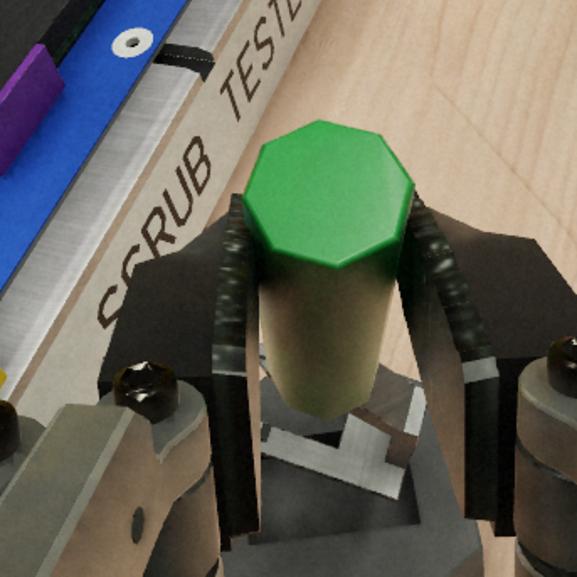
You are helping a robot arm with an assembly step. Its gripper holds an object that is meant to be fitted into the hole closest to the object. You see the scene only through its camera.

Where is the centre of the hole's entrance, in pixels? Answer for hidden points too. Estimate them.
(327, 482)

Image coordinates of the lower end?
(323, 421)

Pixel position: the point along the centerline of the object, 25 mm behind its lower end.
(325, 392)

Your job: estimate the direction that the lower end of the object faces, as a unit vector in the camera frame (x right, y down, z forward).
[0.08, 0.52, 0.85]

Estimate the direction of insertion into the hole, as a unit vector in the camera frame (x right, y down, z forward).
[0.22, 0.64, 0.73]

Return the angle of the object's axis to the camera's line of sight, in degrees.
14°

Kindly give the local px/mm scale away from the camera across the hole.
3.9

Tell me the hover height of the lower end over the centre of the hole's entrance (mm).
27.4 mm

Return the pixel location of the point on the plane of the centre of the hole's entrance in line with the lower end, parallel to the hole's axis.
(339, 465)

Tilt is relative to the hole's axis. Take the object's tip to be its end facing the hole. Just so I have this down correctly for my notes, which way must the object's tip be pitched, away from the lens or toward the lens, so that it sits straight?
Toward

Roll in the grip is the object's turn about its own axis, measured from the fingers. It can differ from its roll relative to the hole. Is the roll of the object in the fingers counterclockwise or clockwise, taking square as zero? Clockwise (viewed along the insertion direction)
clockwise

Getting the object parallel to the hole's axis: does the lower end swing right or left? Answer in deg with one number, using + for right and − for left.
5

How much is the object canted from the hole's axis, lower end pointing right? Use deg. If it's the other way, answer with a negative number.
-5

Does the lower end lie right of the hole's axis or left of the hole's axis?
right

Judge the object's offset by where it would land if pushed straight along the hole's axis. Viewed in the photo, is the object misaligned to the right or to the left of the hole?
Right

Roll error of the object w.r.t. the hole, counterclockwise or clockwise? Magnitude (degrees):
clockwise, 24°

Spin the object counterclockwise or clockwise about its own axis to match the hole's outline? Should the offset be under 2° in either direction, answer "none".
counterclockwise

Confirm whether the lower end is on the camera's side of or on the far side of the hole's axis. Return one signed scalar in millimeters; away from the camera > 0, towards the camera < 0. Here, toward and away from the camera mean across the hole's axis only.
2.8
